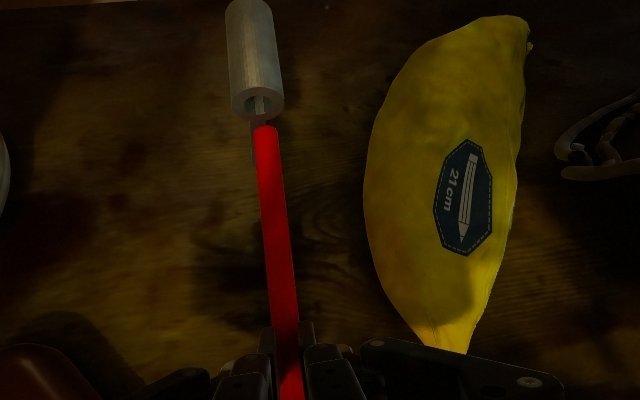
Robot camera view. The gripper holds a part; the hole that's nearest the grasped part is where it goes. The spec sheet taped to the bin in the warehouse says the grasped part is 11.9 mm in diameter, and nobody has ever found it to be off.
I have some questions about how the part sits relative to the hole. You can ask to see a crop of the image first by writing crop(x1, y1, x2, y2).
crop(200, 60, 350, 210)
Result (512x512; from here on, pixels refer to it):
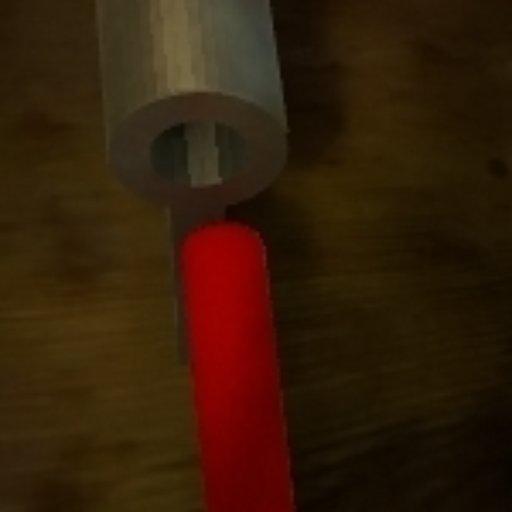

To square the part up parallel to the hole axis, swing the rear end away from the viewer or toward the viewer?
toward

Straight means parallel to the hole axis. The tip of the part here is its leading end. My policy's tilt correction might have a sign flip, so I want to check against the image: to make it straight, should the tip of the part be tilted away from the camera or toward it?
The tip should be tilted away from the camera.

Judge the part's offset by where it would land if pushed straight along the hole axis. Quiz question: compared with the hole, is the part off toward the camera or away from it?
Away from it

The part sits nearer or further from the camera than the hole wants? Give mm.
Further, 13.1 mm.
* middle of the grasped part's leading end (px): [220, 234]
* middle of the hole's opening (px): [199, 154]
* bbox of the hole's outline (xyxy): [149, 120, 249, 186]
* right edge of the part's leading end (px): [259, 230]
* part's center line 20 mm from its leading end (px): [234, 362]
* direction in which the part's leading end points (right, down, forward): [-0.13, -0.95, 0.27]
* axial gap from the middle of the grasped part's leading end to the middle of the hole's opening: 4.0 mm
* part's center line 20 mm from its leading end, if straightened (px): [233, 350]
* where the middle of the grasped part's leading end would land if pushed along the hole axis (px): [218, 212]
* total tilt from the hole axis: 10°
